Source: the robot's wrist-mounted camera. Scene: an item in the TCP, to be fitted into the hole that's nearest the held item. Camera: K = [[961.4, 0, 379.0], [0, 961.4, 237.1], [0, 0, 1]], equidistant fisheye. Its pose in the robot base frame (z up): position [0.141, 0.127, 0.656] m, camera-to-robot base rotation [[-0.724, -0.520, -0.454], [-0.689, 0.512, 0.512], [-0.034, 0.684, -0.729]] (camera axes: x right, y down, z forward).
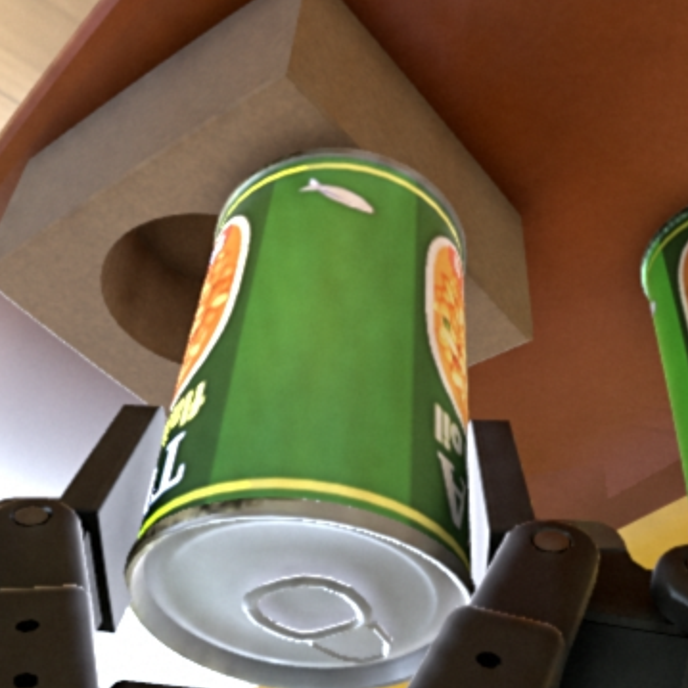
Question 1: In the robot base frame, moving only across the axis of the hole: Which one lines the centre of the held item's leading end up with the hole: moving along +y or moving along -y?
+y
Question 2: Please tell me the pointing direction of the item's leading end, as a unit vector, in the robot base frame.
[-0.08, 0.07, -0.99]
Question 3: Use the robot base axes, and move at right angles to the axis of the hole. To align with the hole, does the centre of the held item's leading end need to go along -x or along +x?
+x
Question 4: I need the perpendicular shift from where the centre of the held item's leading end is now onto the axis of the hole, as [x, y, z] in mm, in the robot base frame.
[8.1, 35.9, 0.0]
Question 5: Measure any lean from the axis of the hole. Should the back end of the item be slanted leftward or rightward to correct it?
It should be slanted rightward.
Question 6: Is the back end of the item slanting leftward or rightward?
It slants leftward.
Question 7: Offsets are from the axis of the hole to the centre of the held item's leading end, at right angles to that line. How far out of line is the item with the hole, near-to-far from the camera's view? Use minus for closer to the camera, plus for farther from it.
-26 mm
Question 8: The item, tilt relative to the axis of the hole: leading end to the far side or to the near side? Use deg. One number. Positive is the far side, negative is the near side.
5.6
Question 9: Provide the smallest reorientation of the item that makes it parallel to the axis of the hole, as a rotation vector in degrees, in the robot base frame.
[-4, -4, 0]
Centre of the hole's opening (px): (213, 300)
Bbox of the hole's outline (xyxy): [101, 213, 329, 372]
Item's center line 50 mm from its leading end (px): (319, 429)
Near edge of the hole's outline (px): (221, 215)
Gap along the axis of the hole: 4 mm
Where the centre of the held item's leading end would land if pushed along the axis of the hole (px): (341, 239)
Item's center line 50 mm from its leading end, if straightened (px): (322, 447)
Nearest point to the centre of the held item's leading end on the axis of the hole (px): (210, 312)
